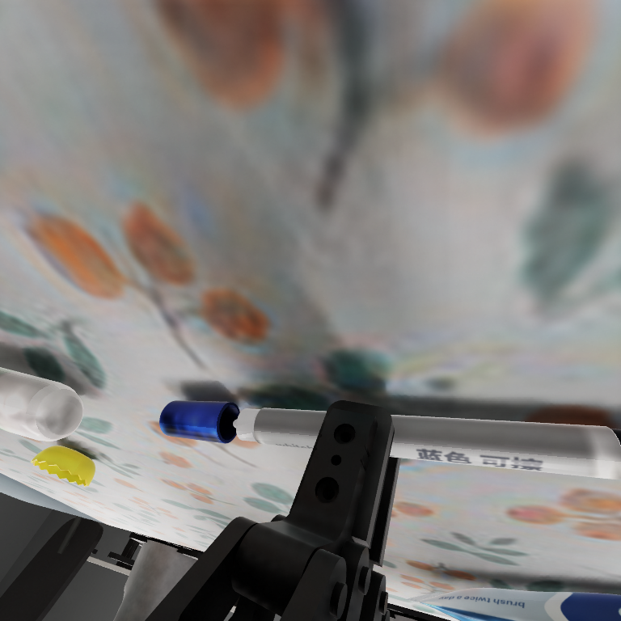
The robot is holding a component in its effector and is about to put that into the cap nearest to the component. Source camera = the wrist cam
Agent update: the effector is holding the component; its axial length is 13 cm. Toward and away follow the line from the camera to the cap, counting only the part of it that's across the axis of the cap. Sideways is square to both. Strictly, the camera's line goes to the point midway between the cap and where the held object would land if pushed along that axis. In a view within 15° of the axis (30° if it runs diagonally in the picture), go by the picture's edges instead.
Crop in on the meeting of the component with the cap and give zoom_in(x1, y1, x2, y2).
zoom_in(200, 360, 320, 480)
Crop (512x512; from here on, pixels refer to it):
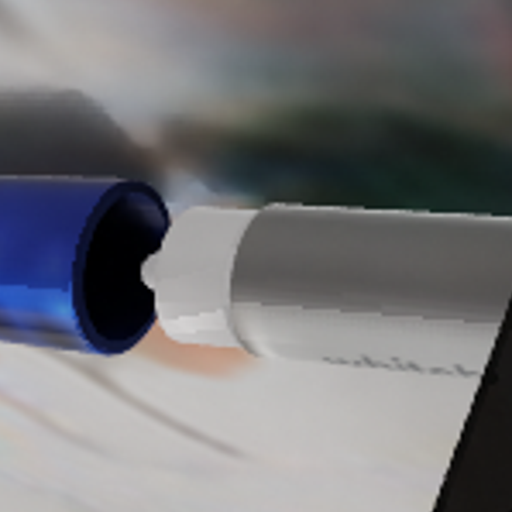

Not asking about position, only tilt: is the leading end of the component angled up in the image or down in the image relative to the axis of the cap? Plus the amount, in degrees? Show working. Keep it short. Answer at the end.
Leading end at (144, 270)
30 mm back along its center line: (425, 291)
If it were straight, that would be at (424, 292)
The difference has a component of 0.6 px up in the image
At about 11.83 px/mm, that's 0.6 / 11.83 = 0.1 mm
Its back end leans asin(0.1 / 30) = 0° that way
Final answer: 0 degrees

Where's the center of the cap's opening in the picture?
(127, 266)

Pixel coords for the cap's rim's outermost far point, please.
(167, 269)

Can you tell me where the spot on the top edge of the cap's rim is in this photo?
(139, 192)

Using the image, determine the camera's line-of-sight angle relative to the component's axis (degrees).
56 degrees

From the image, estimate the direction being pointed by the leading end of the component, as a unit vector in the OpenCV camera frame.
[-0.93, 0.06, 0.36]

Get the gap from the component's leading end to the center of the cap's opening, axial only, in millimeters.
0.9 mm

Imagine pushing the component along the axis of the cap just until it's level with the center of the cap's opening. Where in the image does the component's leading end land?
(137, 269)

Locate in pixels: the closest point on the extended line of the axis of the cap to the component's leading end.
(135, 266)
